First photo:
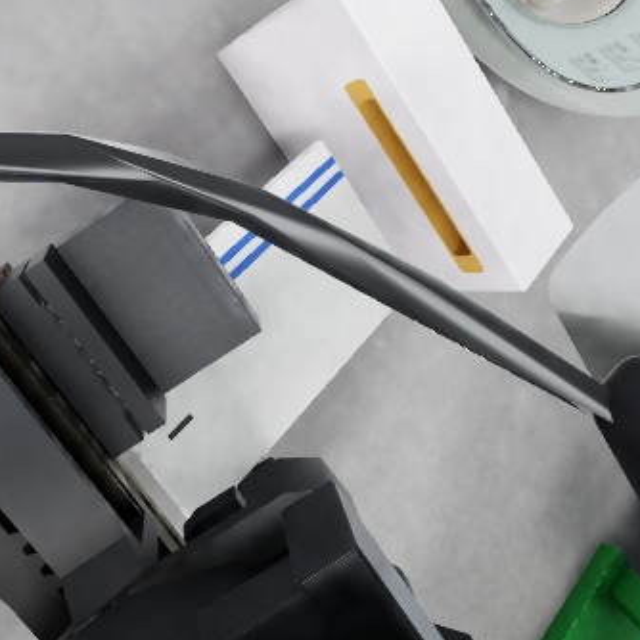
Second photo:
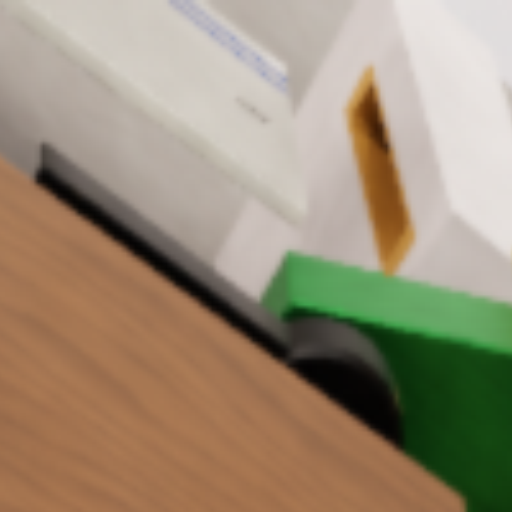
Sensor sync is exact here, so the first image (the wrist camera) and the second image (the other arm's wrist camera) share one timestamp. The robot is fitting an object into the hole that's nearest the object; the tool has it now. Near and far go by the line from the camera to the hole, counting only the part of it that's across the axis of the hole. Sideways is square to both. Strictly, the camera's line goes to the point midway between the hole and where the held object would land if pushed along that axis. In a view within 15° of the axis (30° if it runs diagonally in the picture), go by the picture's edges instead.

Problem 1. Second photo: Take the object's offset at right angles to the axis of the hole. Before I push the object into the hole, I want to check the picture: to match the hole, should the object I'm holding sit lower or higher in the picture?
higher
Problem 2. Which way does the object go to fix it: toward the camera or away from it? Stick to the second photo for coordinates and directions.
Toward the camera, 2.7 mm.
